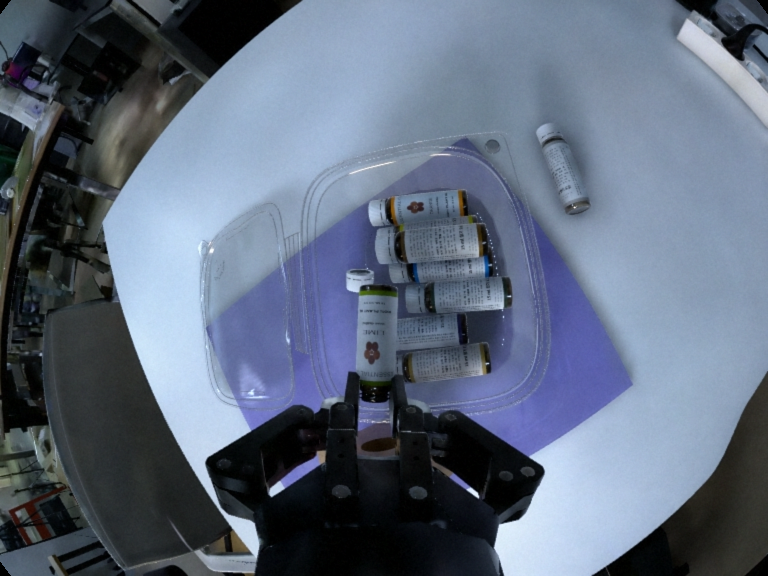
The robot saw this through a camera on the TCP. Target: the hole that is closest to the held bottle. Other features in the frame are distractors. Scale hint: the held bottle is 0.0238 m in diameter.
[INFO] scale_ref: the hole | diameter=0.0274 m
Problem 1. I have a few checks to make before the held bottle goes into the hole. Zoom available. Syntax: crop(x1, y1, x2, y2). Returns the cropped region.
crop(240, 250, 480, 490)
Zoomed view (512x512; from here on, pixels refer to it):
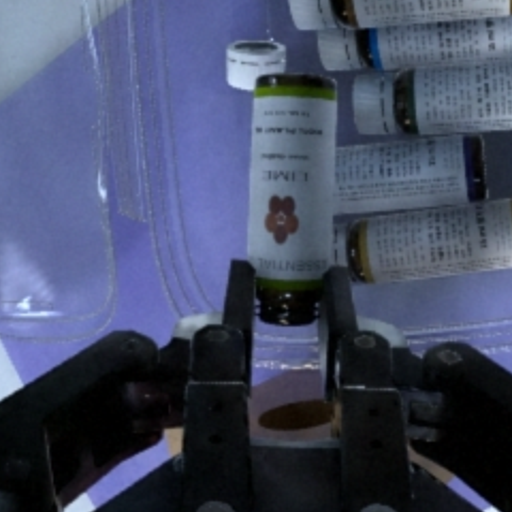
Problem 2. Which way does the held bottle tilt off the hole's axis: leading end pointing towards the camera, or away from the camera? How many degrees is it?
Away, 3 degrees
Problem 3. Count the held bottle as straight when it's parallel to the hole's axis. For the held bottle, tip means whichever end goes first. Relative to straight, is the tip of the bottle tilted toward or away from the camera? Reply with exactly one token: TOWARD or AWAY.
AWAY
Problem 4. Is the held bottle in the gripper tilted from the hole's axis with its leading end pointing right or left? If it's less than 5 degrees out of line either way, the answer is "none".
Left
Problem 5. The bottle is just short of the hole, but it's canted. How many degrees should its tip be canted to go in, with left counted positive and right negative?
-11°
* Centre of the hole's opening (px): (302, 414)
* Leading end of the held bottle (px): (286, 320)
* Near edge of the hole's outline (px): (305, 428)
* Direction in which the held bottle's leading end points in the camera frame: [-0.04, 0.99, -0.12]
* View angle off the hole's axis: 72 degrees
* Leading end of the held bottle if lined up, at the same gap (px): (286, 317)
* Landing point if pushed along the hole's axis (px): (303, 418)
